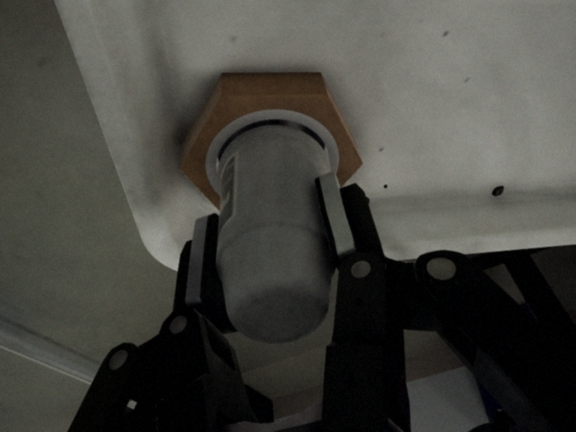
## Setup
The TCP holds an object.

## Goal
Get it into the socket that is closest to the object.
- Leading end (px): (274, 175)
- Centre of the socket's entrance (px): (273, 167)
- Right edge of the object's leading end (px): (330, 170)
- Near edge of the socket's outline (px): (267, 119)
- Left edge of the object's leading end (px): (219, 180)
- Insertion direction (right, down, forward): [-0.10, -0.72, 0.69]
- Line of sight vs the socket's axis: 40 deg
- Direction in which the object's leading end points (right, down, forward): [-0.04, -0.61, 0.79]
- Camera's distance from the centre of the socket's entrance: 17.7 cm
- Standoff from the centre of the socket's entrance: 3.7 mm
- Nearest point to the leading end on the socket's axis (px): (273, 173)
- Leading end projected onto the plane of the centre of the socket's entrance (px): (273, 169)

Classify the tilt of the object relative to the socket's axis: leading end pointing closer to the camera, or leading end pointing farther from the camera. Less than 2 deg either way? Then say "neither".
Farther

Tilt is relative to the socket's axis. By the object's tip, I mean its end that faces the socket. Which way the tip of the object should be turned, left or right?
It should be turned to the left.

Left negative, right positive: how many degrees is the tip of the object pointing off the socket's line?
3°

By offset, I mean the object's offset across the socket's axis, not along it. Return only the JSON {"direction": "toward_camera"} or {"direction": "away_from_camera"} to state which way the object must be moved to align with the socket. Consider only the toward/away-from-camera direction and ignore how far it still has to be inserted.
{"direction": "toward_camera"}
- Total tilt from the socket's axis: 9 deg
